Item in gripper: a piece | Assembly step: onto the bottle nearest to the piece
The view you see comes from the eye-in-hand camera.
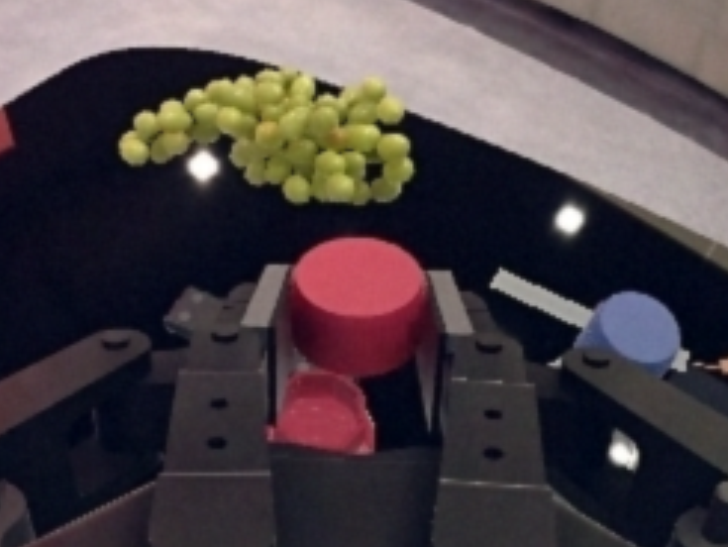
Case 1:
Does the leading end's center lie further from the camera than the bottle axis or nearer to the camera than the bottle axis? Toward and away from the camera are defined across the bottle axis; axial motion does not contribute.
Further
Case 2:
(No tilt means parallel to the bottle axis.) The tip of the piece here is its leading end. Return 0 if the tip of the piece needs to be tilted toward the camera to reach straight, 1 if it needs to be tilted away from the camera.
1
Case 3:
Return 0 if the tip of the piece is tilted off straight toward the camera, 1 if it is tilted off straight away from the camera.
0
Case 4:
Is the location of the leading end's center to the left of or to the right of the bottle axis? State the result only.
Right
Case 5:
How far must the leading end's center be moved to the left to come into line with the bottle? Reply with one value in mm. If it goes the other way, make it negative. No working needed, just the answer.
7
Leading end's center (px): [356, 328]
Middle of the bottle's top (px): [319, 409]
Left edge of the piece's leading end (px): [290, 323]
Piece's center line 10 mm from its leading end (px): [357, 295]
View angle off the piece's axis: 46.6°
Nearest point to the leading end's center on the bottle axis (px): [324, 353]
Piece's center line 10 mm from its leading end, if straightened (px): [360, 302]
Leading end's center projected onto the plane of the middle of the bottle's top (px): [348, 386]
